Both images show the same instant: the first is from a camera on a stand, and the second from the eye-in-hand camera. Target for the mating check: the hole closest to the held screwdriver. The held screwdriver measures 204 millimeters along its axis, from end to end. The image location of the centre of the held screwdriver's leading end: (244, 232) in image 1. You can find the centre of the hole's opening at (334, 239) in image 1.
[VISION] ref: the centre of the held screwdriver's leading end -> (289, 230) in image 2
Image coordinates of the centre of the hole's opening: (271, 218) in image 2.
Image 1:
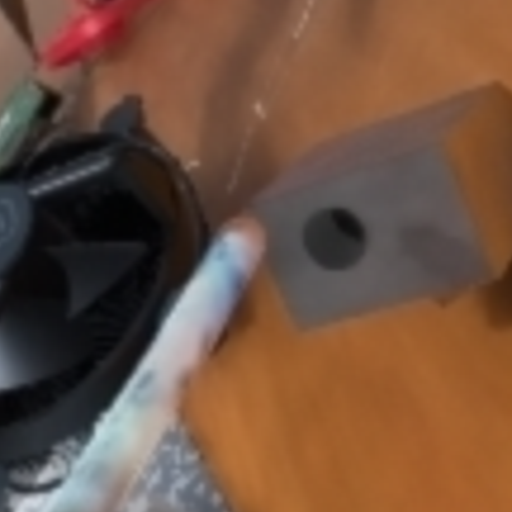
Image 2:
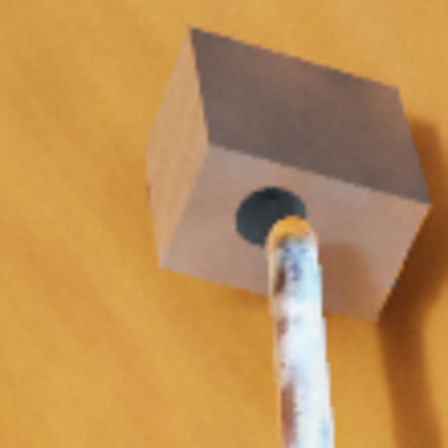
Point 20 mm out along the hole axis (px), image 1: (285, 291)
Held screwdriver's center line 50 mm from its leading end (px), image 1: (138, 467)
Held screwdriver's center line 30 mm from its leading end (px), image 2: (313, 399)
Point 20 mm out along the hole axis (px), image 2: (286, 296)
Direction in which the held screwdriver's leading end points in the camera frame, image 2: [-0.10, -0.85, 0.52]
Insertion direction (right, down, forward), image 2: [-0.10, -0.71, 0.69]
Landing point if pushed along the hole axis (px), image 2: (275, 158)
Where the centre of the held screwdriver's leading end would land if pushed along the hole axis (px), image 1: (293, 188)

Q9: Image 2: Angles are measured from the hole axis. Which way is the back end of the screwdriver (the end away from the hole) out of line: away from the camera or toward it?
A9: Away from the camera

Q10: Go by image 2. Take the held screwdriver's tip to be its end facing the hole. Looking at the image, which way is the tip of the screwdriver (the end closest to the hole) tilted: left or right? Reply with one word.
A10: right

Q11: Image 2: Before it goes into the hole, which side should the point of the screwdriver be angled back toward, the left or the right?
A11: It should be angled back toward the left.

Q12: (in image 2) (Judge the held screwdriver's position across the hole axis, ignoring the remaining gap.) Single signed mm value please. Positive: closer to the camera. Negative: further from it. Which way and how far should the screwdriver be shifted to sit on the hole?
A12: -9.4

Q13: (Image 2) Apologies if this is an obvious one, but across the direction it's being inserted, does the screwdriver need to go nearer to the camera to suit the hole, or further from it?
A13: further

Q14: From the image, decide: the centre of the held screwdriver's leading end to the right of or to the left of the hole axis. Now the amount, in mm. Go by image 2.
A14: Right, 2.3 mm

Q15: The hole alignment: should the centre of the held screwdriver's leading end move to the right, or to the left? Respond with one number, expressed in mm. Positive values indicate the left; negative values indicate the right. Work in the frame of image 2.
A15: 2.3

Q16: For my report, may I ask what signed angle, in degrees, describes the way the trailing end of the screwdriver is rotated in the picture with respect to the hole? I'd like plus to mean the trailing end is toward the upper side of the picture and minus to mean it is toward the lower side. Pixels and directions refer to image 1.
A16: -8.5°

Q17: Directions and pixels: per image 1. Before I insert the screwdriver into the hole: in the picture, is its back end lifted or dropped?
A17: Dropped
